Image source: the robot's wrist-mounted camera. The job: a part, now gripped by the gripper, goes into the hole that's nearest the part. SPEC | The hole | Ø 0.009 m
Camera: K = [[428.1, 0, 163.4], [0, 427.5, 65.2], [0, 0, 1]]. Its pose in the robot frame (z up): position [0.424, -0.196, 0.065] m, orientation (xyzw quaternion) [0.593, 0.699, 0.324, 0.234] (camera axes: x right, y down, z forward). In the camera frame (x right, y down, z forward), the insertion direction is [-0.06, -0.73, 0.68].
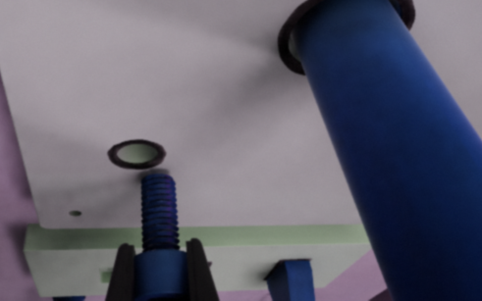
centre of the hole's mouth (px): (137, 155)
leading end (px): (158, 181)
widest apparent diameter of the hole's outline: 41 px
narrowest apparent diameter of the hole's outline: 22 px
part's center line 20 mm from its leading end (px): (162, 273)
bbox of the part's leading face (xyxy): [140, 173, 175, 188]
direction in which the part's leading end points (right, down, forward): [-0.05, -0.77, 0.64]
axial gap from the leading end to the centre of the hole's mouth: 2 mm
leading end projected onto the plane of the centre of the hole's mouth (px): (157, 174)
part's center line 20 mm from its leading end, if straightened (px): (163, 272)
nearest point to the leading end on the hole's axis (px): (137, 162)

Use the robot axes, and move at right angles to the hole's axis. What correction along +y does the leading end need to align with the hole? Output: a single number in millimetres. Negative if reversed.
-6

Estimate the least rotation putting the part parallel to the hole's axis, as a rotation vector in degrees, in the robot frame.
[0, -3, 0]

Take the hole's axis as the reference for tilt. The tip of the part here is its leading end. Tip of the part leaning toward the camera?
Yes

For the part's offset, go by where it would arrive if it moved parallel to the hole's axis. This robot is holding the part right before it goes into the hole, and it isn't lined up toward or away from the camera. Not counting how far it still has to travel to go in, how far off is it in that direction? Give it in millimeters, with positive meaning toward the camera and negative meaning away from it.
-9 mm

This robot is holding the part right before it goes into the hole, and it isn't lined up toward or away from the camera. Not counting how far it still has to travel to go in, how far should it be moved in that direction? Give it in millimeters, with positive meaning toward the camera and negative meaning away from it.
+9 mm

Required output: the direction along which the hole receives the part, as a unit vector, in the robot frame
[0.00, 0.00, -1.00]

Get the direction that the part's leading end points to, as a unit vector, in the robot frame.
[-0.06, 0.00, -1.00]
